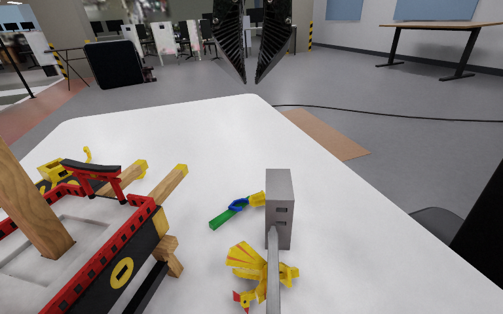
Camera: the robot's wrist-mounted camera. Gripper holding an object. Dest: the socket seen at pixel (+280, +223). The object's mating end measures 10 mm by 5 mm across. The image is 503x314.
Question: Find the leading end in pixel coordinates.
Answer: (273, 227)
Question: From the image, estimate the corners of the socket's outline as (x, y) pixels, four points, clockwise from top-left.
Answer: (275, 221), (286, 221), (286, 225), (275, 225)
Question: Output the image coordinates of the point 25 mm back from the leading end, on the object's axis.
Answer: (273, 244)
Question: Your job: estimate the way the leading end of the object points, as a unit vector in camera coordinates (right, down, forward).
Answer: [0.08, -0.38, 0.92]
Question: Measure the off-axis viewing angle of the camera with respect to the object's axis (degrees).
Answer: 40
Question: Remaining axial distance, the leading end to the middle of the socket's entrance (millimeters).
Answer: 1.1 mm
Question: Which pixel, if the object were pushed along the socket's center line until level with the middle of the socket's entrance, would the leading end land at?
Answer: (272, 226)
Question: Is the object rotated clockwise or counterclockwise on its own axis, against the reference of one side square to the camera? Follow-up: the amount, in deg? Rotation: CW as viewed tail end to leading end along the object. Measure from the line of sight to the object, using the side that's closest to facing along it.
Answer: Hard to tell from this view: probably between 5° clockwise and 30° counterclockwise. I'd look again from closer, or from another side.
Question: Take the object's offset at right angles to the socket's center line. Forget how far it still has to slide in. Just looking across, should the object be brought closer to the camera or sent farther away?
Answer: closer
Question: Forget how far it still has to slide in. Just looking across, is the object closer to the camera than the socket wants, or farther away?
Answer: farther away
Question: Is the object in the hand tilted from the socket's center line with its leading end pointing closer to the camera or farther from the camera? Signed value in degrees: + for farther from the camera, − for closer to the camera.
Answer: 9
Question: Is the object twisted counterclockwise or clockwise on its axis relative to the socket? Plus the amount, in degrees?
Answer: Can't tell exactly from this view: somewhere between 11° clockwise and 25° counterclockwise. A closer look or another angle would help.
